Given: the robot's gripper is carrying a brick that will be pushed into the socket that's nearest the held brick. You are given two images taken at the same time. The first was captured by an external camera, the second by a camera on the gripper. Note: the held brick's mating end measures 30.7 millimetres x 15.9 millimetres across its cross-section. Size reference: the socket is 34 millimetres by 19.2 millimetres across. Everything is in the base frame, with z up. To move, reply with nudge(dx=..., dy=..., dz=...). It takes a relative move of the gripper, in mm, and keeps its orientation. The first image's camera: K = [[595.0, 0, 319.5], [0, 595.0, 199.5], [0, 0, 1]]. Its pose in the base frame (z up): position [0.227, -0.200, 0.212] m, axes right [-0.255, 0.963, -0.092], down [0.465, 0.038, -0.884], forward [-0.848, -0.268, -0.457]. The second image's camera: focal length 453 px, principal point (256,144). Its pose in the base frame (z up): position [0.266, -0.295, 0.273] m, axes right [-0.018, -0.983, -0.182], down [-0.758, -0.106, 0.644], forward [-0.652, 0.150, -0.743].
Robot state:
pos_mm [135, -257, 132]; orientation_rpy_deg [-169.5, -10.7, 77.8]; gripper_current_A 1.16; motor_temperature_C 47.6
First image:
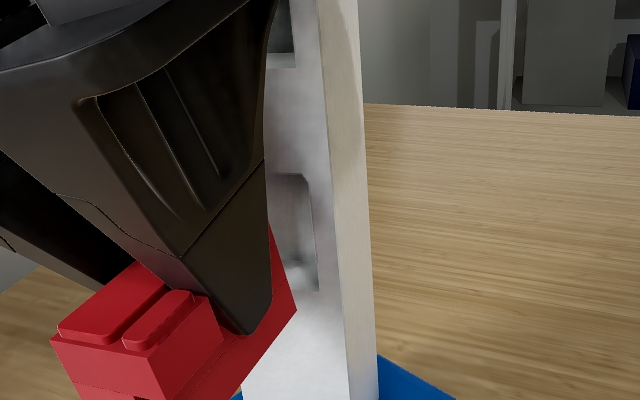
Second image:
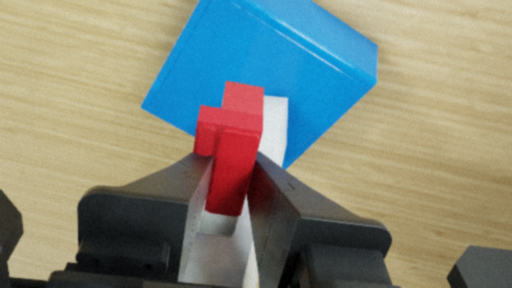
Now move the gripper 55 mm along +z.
nudge(dx=0, dy=0, dz=55)

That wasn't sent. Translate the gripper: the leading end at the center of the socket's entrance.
nudge(dx=-11, dy=3, dz=0)
